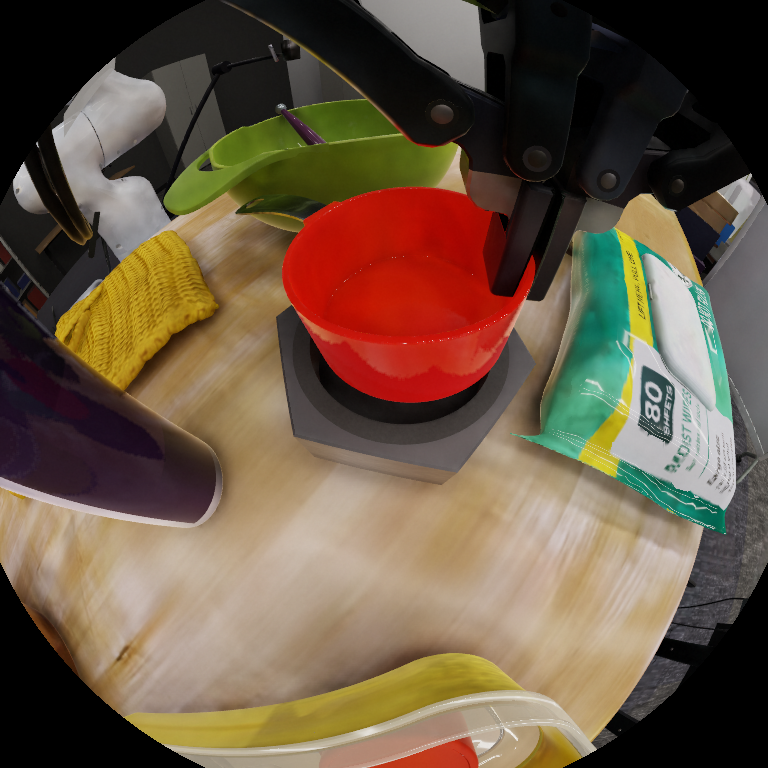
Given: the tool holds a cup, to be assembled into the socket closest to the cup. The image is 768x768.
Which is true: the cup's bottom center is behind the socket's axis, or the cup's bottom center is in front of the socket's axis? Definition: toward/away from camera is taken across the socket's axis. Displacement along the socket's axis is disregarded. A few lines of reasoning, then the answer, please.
Bottom at (411, 316), socket at (402, 335)
Gap along the axis ≈ 14.3 mm
Pushed straight in, it lands at (409, 338)
Its miss has a component of 3.2 px toward the viewer
Scale that way ≈ 1.93 px/mm
Offset = 3.2 / 1.93 = 1.7 mm
Final answer: in front
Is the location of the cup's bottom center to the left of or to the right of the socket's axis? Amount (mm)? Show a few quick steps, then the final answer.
Bottom at (411, 316), socket at (402, 335)
Gap along the axis ≈ 14.3 mm
Pushed straight in, it lands at (409, 338)
Its miss has a component of 7.4 px to the right
Scale that way ≈ 2.41 px/mm
Offset = 7.4 / 2.41 = 3.1 mm
Final answer: right, 3.1 mm
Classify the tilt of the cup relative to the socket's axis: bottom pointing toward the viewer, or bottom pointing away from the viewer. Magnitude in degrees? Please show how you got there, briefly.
If it were straight, the cup would be seen about 41° from end-on
It's seen about 40° from end-on
Its top leans 41 - 40 = 1° toward the viewer, so its bottom points away from the viewer
Final answer: away, 1°
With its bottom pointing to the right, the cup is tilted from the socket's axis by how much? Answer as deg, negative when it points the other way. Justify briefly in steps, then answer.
Bottom at (411, 316)
30 mm back along its center line: (407, 253)
If it were straight, that would be at (417, 252)
The difference has a component of 9.7 px to the left
At about 3.39 px/mm, that's 9.7 / 3.39 = 2.9 mm
Its top leans asin(2.9 / 30) = 6° that way, so its bottom points to the right
Final answer: 6
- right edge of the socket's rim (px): (492, 344)
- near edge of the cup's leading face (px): (405, 404)
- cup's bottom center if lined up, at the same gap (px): (403, 312)
